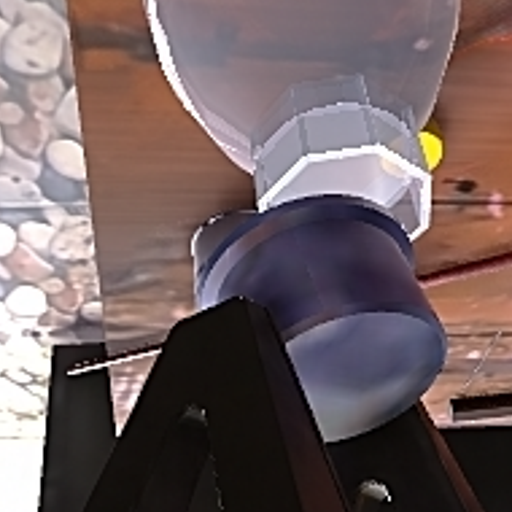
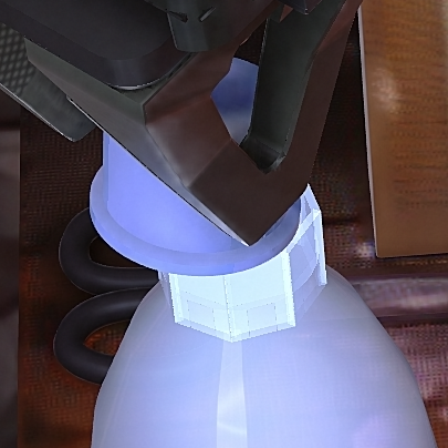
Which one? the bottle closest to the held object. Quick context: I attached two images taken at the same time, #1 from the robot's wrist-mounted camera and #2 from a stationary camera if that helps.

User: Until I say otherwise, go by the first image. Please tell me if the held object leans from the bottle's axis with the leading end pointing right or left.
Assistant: left

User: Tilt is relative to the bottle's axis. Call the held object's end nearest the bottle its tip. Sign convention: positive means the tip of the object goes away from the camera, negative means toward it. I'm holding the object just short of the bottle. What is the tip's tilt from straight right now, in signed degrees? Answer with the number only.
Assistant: 2

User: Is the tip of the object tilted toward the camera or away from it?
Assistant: away

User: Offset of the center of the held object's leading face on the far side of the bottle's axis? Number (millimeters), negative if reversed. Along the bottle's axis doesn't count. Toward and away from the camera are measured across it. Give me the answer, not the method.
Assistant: 5

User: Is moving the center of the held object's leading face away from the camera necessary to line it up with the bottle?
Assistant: no

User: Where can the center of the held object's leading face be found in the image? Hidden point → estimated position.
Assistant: [306, 280]

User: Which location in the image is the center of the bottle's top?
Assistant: [346, 215]

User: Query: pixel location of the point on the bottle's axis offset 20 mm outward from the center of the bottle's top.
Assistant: [367, 319]

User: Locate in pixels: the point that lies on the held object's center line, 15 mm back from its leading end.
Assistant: [335, 355]

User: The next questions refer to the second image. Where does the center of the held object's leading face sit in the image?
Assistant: [195, 208]

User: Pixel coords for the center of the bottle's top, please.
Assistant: [234, 209]

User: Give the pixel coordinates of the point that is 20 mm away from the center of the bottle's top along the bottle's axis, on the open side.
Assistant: [224, 114]

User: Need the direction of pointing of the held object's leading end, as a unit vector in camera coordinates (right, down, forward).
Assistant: [-0.07, 0.81, 0.59]

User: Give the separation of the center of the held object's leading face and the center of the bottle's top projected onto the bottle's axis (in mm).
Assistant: 7

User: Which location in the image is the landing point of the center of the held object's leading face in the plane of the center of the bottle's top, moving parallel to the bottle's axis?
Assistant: [199, 241]

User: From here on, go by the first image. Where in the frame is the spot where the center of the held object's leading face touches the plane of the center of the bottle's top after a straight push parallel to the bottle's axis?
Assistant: [301, 246]

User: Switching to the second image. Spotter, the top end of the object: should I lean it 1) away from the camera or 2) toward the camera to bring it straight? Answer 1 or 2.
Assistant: 2
